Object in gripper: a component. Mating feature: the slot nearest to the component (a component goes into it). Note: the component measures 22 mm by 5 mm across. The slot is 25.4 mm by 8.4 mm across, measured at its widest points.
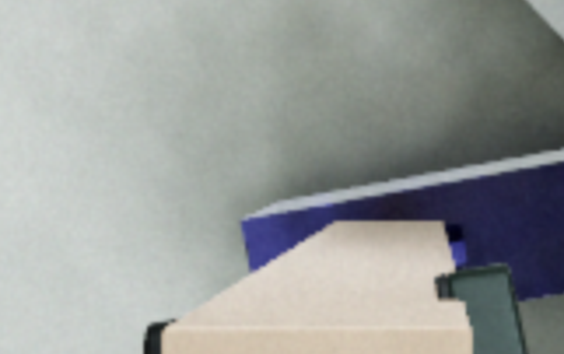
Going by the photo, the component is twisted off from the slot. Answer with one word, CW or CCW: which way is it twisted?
CW

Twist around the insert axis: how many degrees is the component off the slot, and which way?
10°, clockwise

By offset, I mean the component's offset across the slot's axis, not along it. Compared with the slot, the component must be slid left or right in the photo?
Right

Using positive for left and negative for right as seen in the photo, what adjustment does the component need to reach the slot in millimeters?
-2.8 mm

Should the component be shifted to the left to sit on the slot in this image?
No

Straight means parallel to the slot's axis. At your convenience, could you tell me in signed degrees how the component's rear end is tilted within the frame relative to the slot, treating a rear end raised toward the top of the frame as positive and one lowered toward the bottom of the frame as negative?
+3°

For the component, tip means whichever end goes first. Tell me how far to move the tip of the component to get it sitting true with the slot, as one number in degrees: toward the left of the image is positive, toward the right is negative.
-3°

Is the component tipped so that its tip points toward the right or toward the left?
Its tip points toward the left.

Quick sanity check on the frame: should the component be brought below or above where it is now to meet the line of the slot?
Below
